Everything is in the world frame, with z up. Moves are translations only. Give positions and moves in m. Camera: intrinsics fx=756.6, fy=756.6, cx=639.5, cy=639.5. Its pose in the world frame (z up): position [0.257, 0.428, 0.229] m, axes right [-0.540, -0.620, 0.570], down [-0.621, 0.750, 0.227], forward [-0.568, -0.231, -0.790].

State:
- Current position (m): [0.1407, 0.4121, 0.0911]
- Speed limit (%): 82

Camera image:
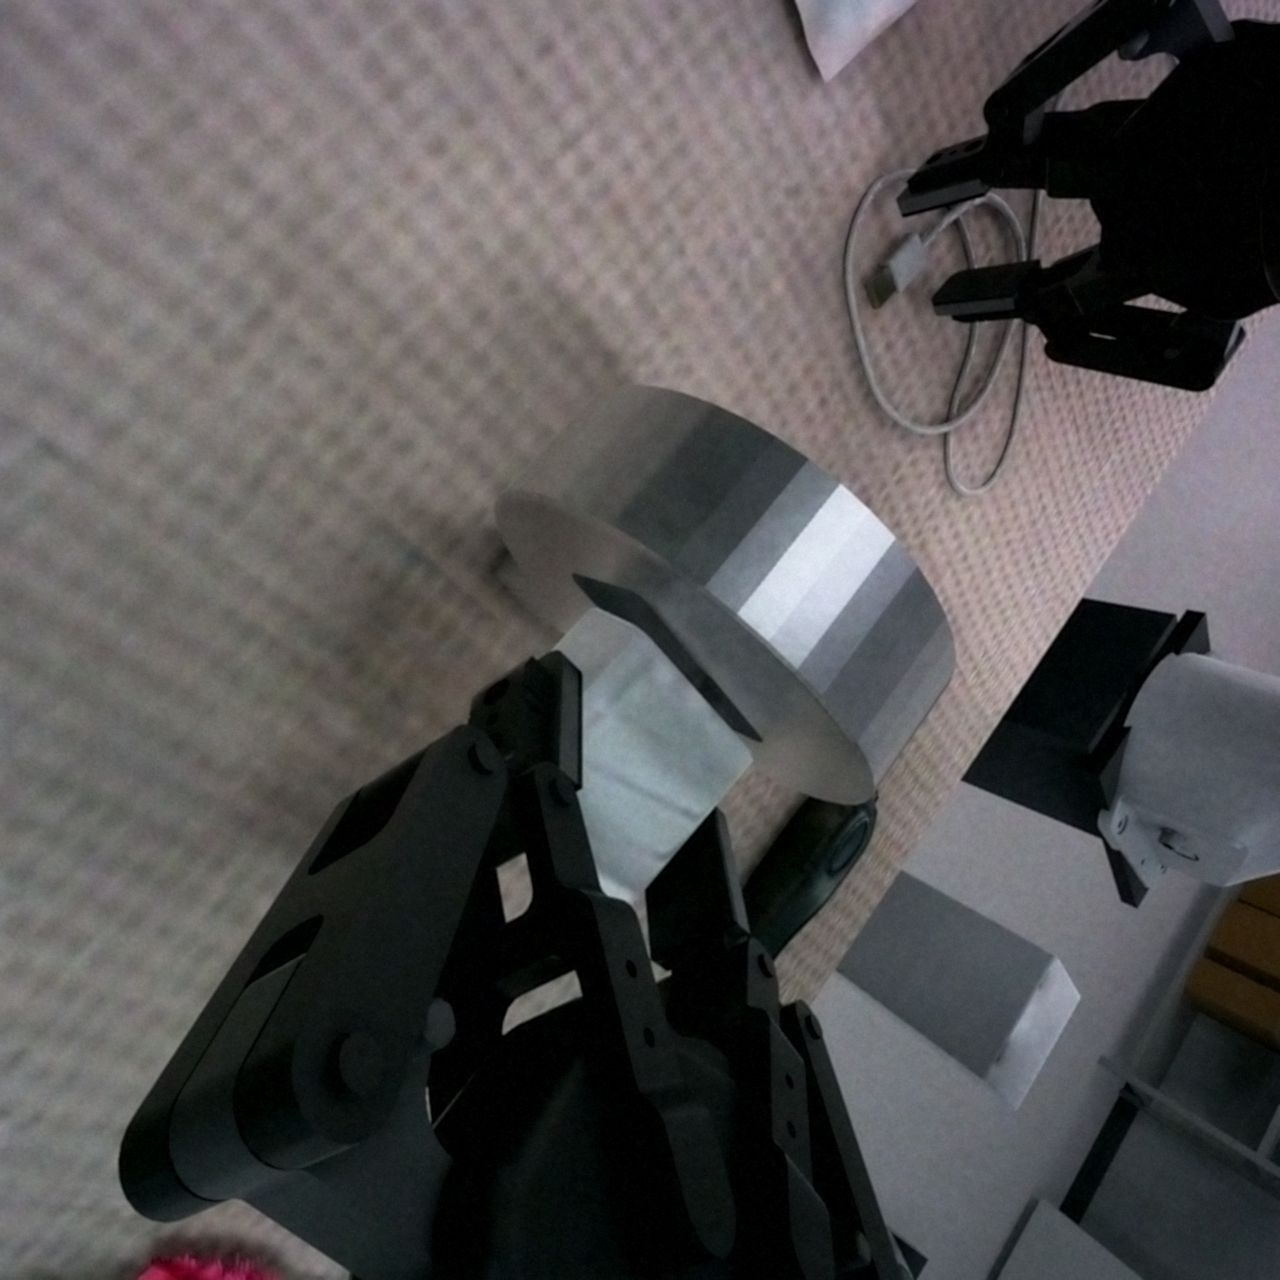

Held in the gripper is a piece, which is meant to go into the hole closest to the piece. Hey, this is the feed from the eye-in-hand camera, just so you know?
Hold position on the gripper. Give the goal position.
[0.1407, 0.4121, 0.0911]

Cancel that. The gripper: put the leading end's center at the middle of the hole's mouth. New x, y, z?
[0.1461, 0.4096, 0.0903]
